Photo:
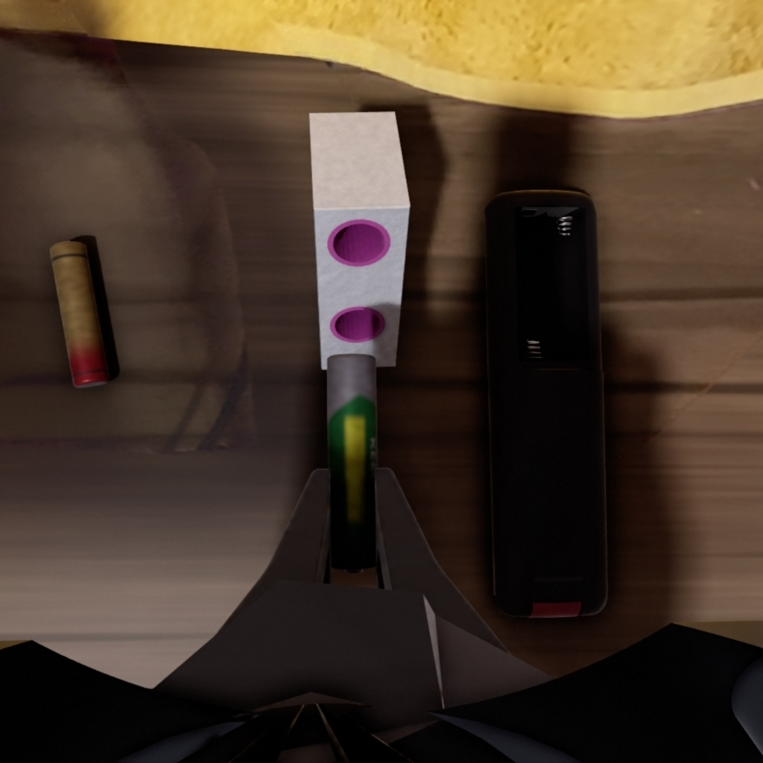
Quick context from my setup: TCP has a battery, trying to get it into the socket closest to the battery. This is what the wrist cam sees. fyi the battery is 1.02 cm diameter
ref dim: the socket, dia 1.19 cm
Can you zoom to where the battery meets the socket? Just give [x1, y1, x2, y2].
[70, 110, 510, 550]
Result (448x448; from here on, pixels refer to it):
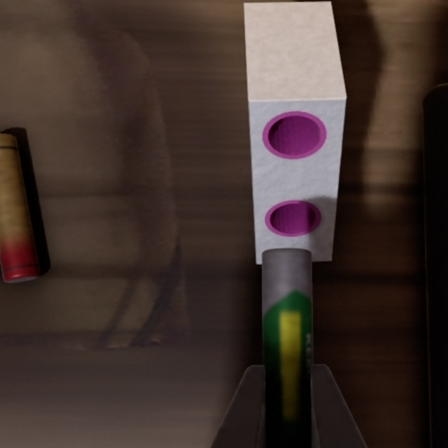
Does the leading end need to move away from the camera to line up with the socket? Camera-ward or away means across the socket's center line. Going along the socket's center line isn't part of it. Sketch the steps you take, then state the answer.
Leading end at [286, 250], socket at [294, 136]
Gap along the axis ≈ 28.0 mm
Pushed straight in, it lands at [279, 153]
Its miss has a component of 16.3 px away from the camera
Scale that way ≈ 3.25 px/mm
Offset = 16.3 / 3.25 = 5.0 mm
Answer: no
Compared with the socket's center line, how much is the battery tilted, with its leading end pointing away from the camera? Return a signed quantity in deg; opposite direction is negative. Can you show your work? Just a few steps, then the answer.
If it were straight, the battery would be seen about 52° from end-on
It's seen about 83° from end-on
Its rear end leans 83 - 52 = 31° away from the camera, so its leading end points towards the camera
Answer: -31
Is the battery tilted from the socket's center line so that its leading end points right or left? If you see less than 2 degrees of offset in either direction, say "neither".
right
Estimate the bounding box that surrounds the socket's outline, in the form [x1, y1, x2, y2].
[267, 115, 321, 155]
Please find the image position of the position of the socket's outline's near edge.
[293, 115]
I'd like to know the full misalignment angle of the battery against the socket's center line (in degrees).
31 degrees
